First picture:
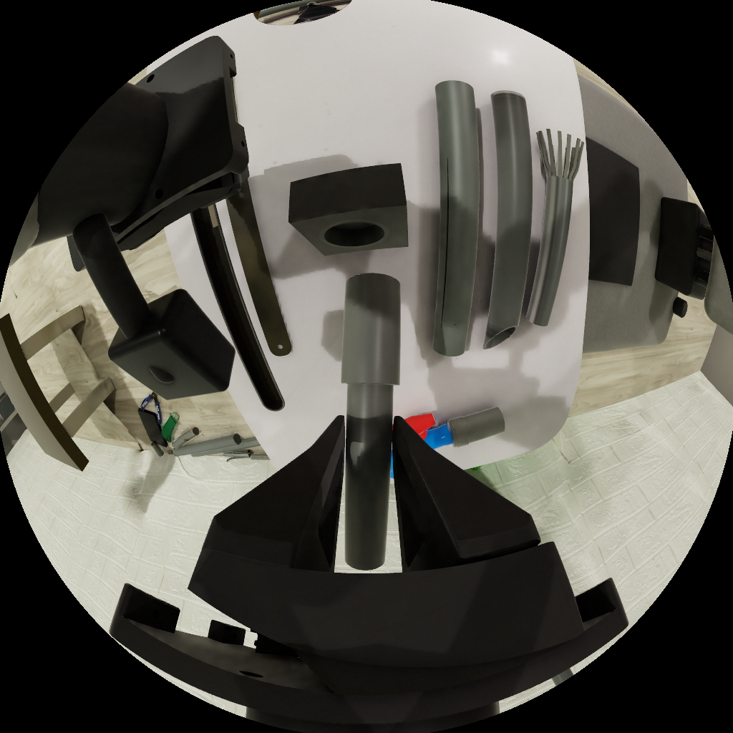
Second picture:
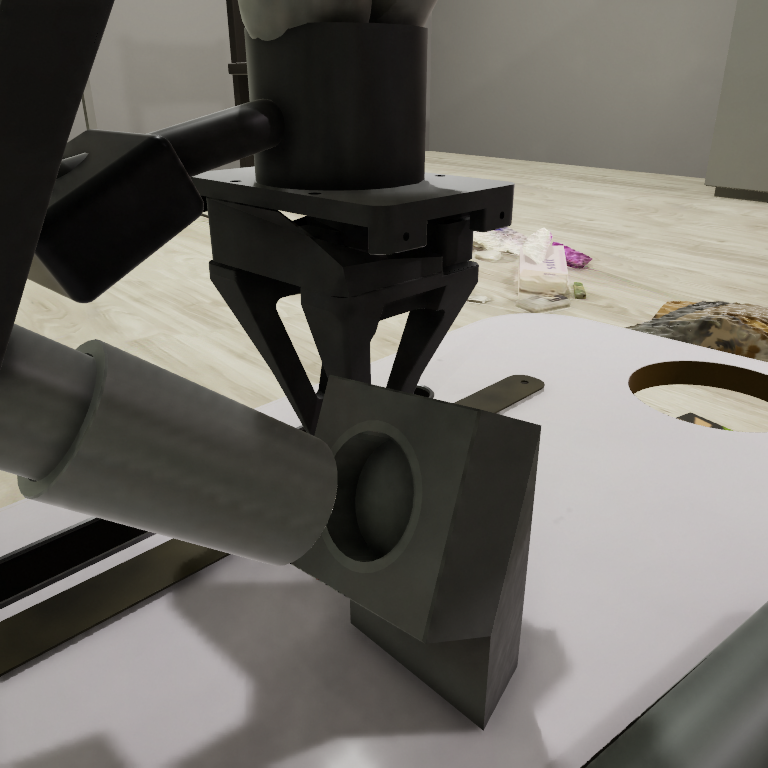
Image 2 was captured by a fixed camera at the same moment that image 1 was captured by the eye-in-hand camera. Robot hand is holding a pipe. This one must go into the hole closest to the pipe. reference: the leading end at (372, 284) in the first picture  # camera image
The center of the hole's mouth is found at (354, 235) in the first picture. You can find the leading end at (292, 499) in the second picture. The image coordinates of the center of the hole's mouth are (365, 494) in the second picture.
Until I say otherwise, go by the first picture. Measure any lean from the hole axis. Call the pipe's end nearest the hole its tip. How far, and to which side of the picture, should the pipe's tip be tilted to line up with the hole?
5° to the left

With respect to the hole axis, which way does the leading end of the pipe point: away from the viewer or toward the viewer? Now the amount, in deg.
11° away

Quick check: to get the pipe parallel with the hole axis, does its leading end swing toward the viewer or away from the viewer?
toward

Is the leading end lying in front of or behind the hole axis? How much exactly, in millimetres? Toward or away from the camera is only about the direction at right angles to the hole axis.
0 mm

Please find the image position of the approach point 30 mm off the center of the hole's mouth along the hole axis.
(357, 291)

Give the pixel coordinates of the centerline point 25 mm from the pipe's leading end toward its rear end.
(371, 334)

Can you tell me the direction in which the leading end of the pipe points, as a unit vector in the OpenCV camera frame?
[0.03, -0.99, 0.10]

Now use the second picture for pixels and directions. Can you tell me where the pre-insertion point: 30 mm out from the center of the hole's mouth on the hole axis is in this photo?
(261, 484)

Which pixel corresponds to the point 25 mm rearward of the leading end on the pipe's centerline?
(185, 460)

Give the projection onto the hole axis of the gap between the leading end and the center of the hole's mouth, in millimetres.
27

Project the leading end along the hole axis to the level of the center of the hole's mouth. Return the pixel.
(387, 507)

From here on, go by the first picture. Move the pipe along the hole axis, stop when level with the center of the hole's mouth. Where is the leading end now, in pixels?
(369, 234)

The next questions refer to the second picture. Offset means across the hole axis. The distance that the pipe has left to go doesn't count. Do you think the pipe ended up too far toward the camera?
Yes

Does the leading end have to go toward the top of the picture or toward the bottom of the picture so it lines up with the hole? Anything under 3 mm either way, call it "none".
none
